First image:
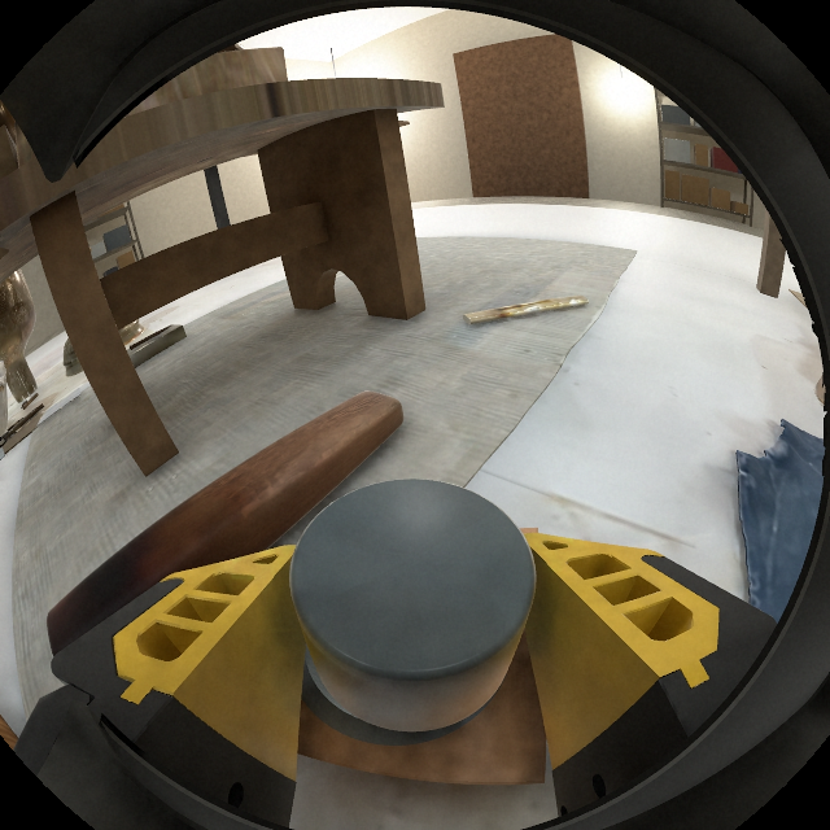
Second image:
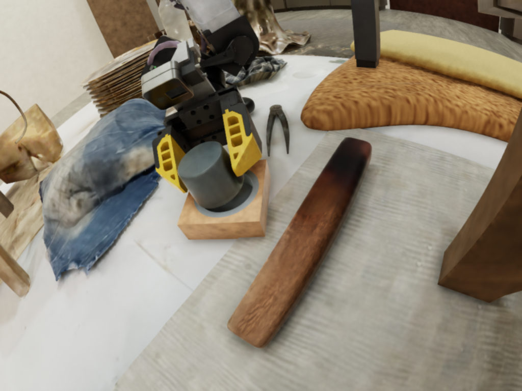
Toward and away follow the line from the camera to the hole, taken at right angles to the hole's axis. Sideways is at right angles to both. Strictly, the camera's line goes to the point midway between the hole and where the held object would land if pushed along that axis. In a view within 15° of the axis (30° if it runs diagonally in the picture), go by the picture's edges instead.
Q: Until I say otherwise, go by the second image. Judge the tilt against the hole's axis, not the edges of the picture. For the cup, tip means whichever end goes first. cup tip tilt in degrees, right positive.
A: 9
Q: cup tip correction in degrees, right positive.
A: -9
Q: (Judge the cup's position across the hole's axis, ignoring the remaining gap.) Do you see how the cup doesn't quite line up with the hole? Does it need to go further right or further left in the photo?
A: It needs to go further right.
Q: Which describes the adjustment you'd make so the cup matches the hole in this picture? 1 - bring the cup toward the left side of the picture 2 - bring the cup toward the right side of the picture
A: 2
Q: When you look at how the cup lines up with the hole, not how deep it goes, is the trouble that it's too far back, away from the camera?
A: Yes
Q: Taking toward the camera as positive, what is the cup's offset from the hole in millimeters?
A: -5.2 mm
